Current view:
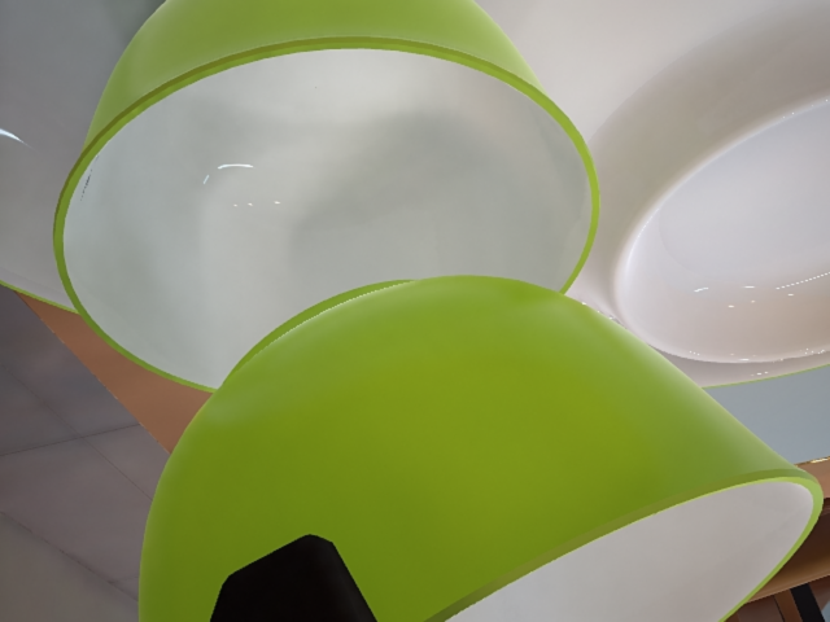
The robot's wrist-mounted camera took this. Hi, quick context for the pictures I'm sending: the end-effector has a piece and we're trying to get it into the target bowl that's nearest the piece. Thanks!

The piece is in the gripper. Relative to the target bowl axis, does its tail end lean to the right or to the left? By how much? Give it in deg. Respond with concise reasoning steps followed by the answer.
Leading end at (353, 389)
30 mm back along its center line: (419, 512)
If it were straight, that would be at (371, 530)
The difference has a component of 49.2 px to the right
At about 5.51 px/mm, that's 49.2 / 5.51 = 8.9 mm
Its tail end leans asin(8.9 / 30) = 17° that way, so its leading end points to the left
Final answer: 17° right

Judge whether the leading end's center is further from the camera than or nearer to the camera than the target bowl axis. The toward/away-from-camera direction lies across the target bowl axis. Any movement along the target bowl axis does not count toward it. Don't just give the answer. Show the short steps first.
Leading end at (353, 389), target bowl at (340, 265)
Gap along the axis ≈ 27.0 mm
Pushed straight in, it lands at (339, 285)
Its miss has a component of 19.8 px further from the camera
Scale that way ≈ 2.88 px/mm
Offset = 19.8 / 2.88 = 6.9 mm
Final answer: further

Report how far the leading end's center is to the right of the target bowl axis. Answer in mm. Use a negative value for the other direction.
-0.8

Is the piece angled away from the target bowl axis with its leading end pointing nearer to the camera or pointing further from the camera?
further
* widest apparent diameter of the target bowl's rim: 530 px
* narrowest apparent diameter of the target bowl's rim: 345 px
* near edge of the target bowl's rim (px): (311, 51)
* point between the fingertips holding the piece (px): (296, 561)
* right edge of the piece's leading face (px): (484, 335)
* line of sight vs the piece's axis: 58°
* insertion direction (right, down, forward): [-0.16, -0.80, 0.58]
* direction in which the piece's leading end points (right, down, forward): [-0.44, -0.69, 0.57]
